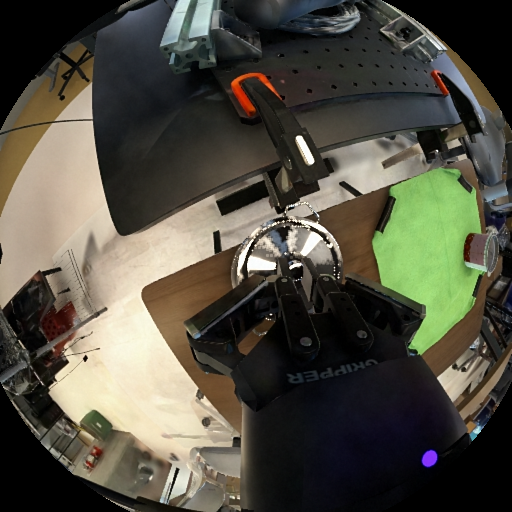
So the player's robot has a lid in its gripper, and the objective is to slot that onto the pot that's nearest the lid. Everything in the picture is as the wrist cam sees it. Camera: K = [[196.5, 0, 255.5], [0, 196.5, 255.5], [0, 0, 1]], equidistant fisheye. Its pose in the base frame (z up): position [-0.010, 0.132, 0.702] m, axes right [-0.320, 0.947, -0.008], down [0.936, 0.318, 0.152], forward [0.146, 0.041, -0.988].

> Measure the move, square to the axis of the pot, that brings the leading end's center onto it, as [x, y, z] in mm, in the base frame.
[9.6, -4.7, 0.0]

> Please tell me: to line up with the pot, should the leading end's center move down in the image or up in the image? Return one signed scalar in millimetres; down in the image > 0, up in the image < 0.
8

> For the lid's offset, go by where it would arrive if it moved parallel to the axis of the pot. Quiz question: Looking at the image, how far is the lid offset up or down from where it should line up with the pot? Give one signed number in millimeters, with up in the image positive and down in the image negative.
+8 mm

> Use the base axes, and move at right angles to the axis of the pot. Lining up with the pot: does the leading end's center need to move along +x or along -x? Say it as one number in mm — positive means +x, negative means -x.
10

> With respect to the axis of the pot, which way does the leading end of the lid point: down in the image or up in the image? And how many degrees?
11 degrees down

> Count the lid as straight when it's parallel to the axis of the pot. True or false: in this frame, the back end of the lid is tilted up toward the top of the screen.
True

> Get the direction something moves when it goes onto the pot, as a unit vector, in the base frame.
[0.00, 0.00, -1.00]

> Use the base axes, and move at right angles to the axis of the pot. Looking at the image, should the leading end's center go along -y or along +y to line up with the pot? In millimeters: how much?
5 mm -y

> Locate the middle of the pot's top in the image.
(282, 275)

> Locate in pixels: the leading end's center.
(292, 270)

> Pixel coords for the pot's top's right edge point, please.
(331, 274)

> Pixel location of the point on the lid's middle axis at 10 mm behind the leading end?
(294, 270)

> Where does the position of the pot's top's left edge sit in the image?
(230, 275)

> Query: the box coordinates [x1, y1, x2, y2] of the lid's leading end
[237, 216, 342, 322]

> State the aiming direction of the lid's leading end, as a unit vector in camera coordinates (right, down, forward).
[0.01, 0.03, 1.00]

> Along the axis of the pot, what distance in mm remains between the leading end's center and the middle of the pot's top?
Hard to tell from this far: roughly 5 to 25 mm. A closer look would help.

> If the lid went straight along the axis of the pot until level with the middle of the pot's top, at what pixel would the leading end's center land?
(290, 267)
